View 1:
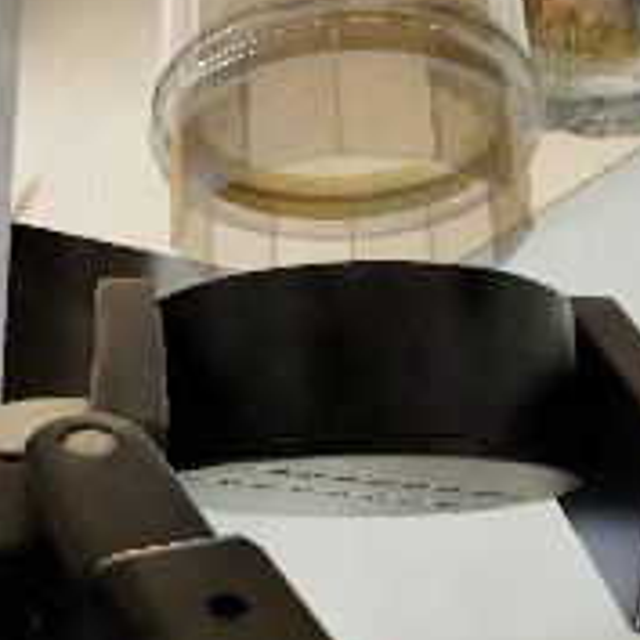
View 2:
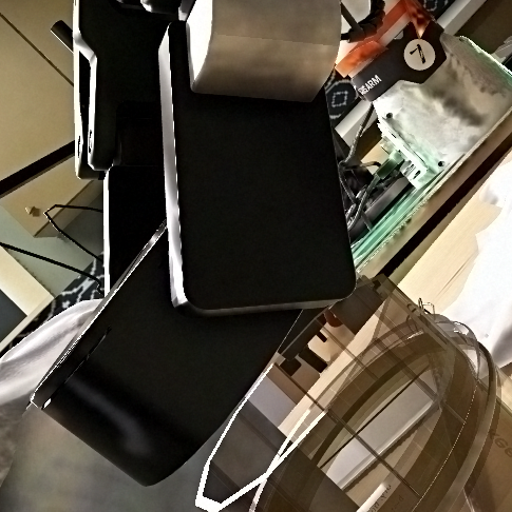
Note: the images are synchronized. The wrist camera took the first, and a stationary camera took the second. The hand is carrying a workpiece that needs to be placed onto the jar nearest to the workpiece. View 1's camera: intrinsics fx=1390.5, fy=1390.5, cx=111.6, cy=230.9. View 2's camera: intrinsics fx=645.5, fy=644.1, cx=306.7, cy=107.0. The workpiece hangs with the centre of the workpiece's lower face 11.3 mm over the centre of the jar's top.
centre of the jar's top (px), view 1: (348, 237)
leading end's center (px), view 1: (349, 322)
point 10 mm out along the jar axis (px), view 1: (352, 313)
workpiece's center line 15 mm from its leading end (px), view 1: (355, 449)
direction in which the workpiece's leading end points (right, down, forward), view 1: [0.01, -0.95, 0.32]
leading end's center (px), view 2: (243, 328)
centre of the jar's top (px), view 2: (295, 379)
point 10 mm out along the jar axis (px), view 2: (249, 334)
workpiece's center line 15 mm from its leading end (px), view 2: (167, 270)
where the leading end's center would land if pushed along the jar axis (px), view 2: (295, 378)
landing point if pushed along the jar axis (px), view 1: (345, 236)

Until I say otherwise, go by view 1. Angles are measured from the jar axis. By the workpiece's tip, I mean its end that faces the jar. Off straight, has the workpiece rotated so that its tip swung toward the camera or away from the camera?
Toward the camera
